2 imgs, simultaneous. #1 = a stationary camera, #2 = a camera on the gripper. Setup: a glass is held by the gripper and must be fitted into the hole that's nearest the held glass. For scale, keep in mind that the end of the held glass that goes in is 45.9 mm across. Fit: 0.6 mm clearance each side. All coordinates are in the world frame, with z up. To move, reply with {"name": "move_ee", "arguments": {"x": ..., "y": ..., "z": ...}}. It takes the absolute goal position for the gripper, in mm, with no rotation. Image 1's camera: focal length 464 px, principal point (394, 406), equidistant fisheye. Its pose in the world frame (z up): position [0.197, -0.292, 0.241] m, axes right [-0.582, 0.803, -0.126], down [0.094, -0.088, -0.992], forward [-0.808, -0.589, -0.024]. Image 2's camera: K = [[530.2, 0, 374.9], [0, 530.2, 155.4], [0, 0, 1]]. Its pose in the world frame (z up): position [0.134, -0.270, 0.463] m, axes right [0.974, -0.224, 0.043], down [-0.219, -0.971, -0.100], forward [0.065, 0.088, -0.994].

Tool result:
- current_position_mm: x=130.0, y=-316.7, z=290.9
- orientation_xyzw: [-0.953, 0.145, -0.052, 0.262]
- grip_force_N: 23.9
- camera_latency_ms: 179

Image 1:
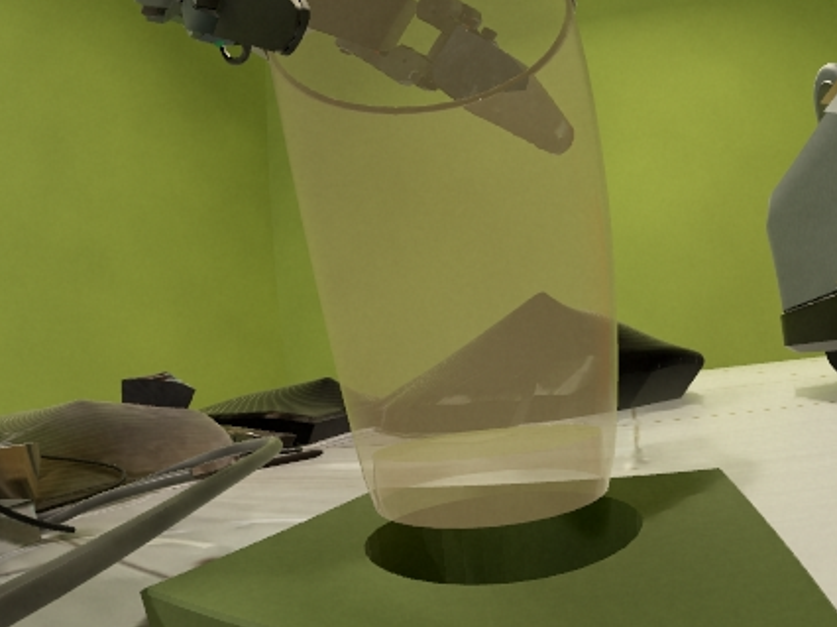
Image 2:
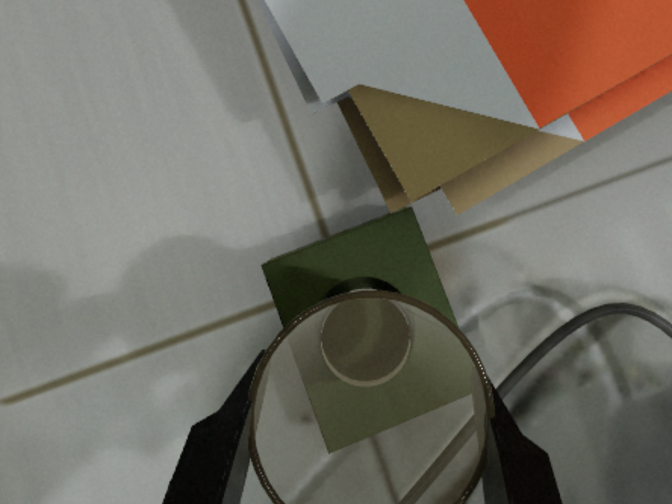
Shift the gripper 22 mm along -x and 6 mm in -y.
{"name": "move_ee", "arguments": {"x": 108.0, "y": -322.7, "z": 290.9}}
